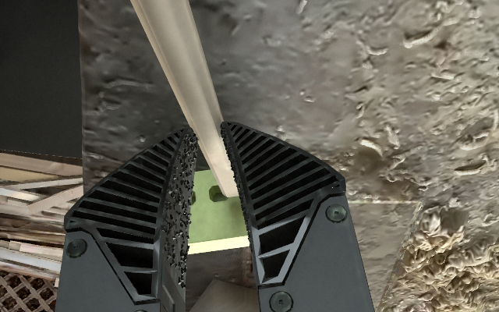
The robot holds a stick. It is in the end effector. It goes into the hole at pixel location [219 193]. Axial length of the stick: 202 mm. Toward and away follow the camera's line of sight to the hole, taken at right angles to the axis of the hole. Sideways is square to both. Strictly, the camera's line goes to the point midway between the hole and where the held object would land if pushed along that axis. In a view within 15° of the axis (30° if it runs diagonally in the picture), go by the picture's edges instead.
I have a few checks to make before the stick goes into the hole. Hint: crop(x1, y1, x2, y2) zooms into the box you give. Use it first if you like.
crop(190, 150, 290, 250)
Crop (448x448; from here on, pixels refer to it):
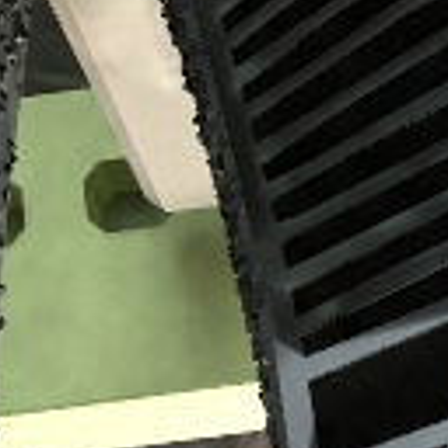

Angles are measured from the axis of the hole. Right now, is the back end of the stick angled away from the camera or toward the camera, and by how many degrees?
Toward the camera, 4.6 degrees

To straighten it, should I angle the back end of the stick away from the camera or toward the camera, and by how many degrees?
Away from the camera, 4.6 degrees

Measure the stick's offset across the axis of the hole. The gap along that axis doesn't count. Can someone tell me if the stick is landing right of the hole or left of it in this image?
It's landing right of it.

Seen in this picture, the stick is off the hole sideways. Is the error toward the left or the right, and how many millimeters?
Toward the right, 7.4 mm

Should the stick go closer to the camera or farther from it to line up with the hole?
Farther
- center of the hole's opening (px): (129, 193)
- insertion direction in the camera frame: [0.08, 0.35, 0.93]
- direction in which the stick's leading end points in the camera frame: [0.05, 0.28, 0.96]
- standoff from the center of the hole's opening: 13.1 mm
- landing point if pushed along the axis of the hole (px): (199, 203)
